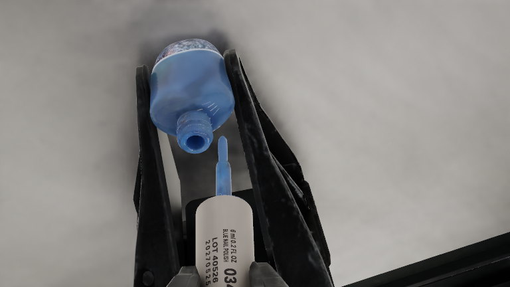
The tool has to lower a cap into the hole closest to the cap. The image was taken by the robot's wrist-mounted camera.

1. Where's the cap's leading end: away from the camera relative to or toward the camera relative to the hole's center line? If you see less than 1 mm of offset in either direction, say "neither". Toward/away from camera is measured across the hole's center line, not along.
Toward

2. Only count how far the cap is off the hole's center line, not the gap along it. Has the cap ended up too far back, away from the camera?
No

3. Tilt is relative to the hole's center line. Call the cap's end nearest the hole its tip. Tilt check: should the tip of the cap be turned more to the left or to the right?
left

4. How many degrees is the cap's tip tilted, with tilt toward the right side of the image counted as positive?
5°
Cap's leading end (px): [222, 137]
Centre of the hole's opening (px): [195, 142]
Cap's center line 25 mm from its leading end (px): [223, 190]
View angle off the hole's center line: 41°
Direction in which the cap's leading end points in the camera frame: [-0.06, -0.67, 0.74]
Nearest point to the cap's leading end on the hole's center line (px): [195, 146]
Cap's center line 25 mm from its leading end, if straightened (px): [231, 190]
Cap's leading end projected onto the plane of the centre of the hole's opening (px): [222, 133]
